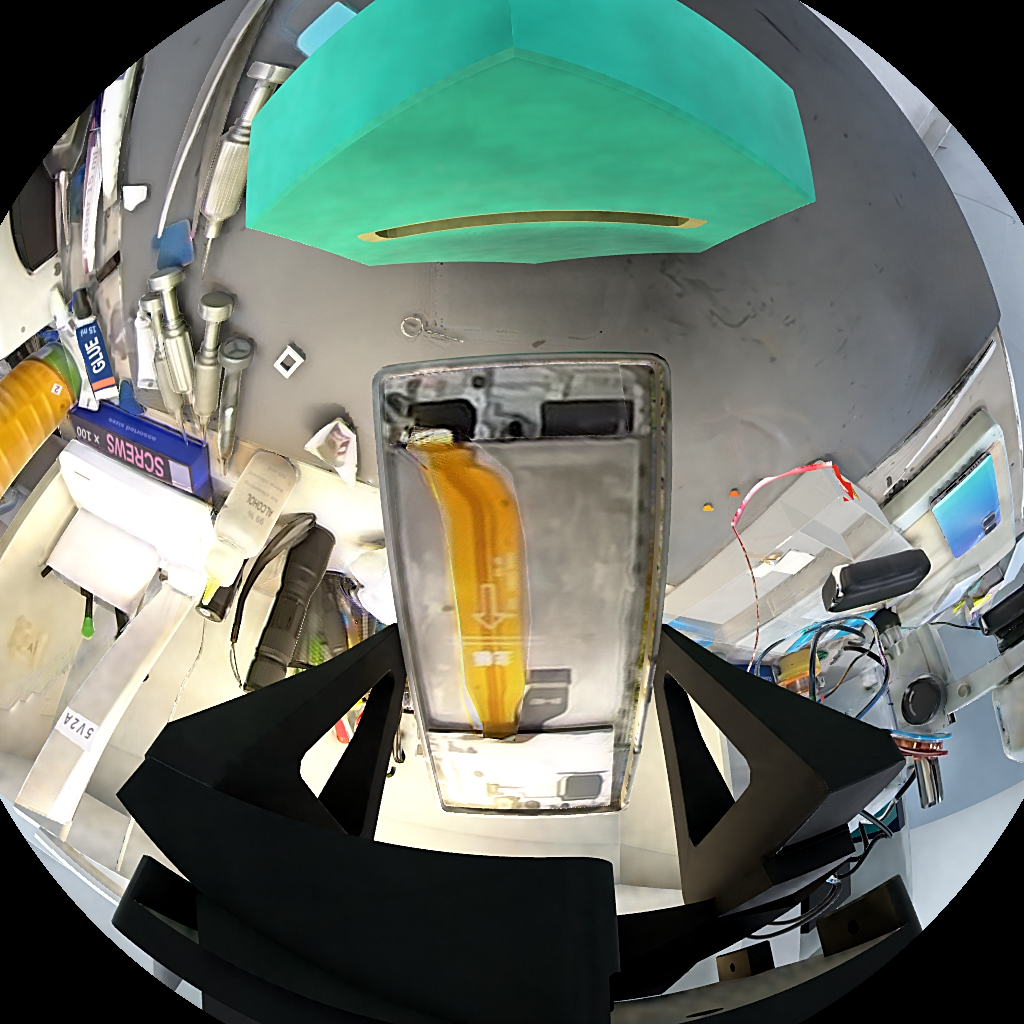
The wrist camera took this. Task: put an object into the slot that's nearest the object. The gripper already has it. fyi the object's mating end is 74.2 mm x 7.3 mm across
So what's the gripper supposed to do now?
Tilt the object's back end 10° farther from the camera, pivoting on its leading end. Shift the object 5 mm right. Then slide it straight in.
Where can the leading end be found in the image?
[518, 352]
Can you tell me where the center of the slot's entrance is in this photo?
[531, 217]
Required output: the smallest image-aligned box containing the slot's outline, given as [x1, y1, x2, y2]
[376, 210, 688, 237]
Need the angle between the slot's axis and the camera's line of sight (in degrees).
72°
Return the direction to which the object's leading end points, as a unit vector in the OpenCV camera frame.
[-0.04, -0.97, -0.23]
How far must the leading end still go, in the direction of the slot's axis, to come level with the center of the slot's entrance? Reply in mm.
34 mm
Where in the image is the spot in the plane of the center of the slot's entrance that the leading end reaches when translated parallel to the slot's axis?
[511, 217]
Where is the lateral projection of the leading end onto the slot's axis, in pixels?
[538, 351]
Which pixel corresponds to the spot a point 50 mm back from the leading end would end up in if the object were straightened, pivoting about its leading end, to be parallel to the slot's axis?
[527, 538]
